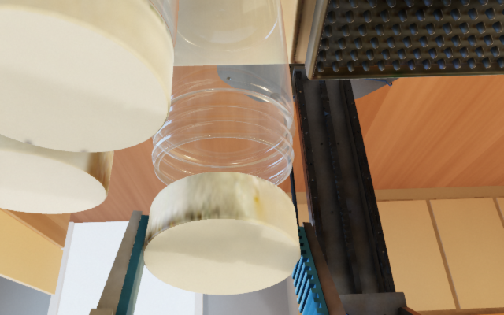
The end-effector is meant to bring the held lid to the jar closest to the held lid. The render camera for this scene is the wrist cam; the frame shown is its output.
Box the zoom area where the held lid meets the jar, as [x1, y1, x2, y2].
[80, 25, 370, 315]
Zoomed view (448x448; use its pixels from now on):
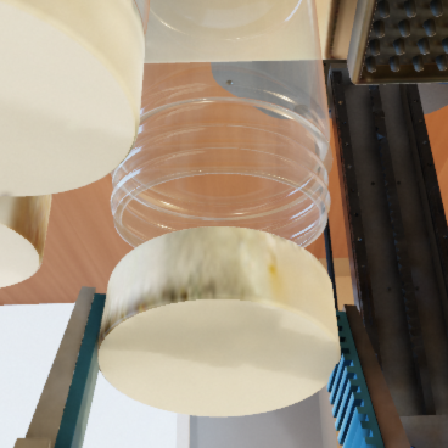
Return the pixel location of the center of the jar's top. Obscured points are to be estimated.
(221, 226)
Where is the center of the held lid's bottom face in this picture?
(221, 298)
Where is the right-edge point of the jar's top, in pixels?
(327, 225)
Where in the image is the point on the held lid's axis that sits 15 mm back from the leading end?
(220, 347)
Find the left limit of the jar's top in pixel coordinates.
(113, 227)
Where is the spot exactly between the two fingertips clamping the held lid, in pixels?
(220, 322)
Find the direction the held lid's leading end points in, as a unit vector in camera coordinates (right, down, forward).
[-0.03, -0.73, 0.68]
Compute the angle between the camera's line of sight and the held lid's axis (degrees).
55.8
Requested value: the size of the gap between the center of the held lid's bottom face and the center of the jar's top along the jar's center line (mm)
14
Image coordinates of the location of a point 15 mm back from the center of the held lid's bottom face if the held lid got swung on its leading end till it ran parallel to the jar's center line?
(221, 352)
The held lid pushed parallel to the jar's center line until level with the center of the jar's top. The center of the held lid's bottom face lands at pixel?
(221, 252)
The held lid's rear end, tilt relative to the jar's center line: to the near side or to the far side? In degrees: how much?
14.4 degrees to the near side
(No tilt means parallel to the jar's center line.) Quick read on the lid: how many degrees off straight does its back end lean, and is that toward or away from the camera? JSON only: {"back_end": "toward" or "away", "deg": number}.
{"back_end": "toward", "deg": 14.4}
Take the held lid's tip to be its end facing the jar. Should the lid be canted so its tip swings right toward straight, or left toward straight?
Left
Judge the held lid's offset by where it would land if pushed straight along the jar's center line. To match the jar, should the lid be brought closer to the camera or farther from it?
Closer
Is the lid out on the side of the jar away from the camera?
Yes
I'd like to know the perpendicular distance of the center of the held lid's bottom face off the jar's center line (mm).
17
